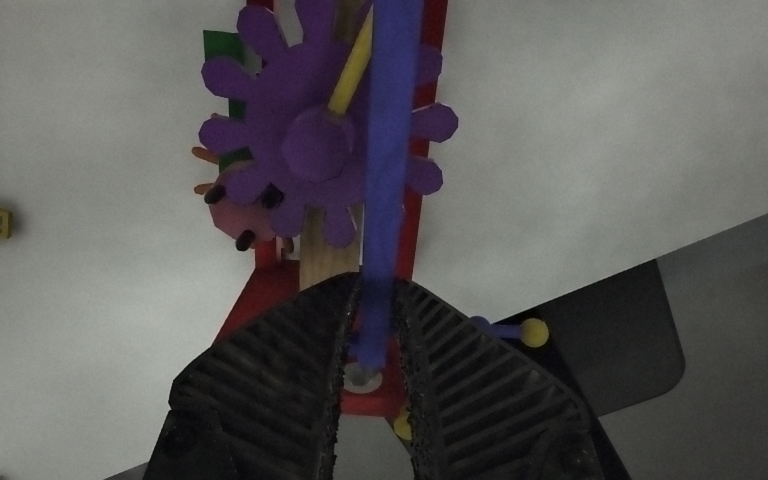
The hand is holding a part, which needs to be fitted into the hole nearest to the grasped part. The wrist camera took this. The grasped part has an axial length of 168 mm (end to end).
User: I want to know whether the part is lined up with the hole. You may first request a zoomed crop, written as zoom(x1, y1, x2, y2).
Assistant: zoom(260, 260, 460, 460)
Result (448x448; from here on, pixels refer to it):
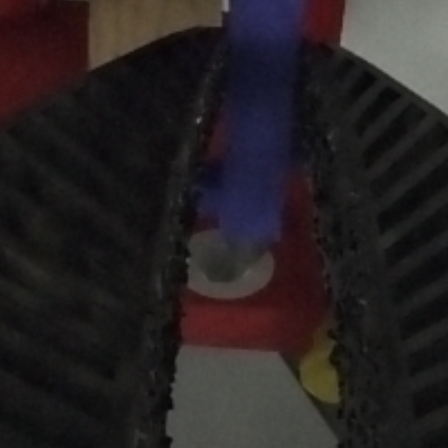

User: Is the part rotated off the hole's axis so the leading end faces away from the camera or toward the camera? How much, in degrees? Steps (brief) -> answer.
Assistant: If it were straight, the part would be seen about 49° from end-on
It's seen about 35° from end-on
Its rear end leans 49 - 35 = 14° toward the camera, so its leading end points away from the camera
=> 14 deg away

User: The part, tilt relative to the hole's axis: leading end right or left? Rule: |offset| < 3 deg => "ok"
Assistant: ok

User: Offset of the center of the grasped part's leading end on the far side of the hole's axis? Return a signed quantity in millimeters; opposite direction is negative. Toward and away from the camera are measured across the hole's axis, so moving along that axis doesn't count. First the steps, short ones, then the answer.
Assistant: Leading end at [247, 251], hole at [223, 263]
Gap along the axis ≈ 9.4 mm
Pushed straight in, it lands at [242, 303]
Its miss has a component of 38.0 px toward the camera
Scale that way ≈ 4.92 px/mm
Offset = 38.0 / 4.92 = 7.7 mm
=> -7.7

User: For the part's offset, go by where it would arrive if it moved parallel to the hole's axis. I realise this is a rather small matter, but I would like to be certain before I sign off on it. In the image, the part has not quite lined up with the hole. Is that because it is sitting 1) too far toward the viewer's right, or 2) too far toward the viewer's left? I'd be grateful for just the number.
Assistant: 1

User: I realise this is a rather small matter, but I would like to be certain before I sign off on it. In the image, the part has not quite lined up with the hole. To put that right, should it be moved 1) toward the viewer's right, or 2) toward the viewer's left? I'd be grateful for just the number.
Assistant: 2

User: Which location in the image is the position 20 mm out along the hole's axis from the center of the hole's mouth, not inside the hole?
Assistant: [233, 153]

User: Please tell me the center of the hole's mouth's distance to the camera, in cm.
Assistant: 15.6 cm

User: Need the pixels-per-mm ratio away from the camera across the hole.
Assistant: 4.7

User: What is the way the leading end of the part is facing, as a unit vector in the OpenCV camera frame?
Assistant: [-0.06, 0.78, 0.62]

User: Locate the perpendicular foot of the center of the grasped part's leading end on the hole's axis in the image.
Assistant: [228, 213]

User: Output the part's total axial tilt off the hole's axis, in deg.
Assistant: 14
